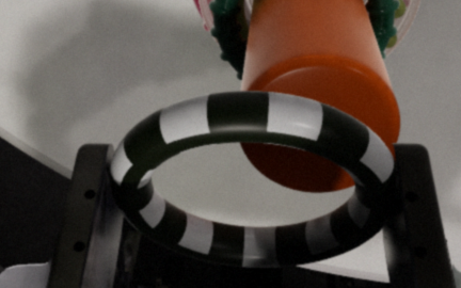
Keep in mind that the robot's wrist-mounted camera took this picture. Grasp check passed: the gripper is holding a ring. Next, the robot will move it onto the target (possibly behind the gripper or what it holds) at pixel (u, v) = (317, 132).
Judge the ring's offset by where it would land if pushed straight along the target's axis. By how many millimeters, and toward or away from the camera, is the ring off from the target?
5 mm toward the camera.
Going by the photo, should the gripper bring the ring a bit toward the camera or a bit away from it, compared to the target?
A bit away from the camera, 5 mm.
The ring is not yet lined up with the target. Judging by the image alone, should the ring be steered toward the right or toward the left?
Toward the right
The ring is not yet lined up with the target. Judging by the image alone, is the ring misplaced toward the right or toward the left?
Toward the left
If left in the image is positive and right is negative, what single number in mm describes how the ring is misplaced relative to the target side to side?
+15 mm
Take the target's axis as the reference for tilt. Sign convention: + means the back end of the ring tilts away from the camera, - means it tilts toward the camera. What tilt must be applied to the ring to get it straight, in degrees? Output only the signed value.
-21
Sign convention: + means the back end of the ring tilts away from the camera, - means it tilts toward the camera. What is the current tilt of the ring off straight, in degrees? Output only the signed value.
+21
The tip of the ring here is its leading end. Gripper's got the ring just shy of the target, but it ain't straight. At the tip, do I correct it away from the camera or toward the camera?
Away
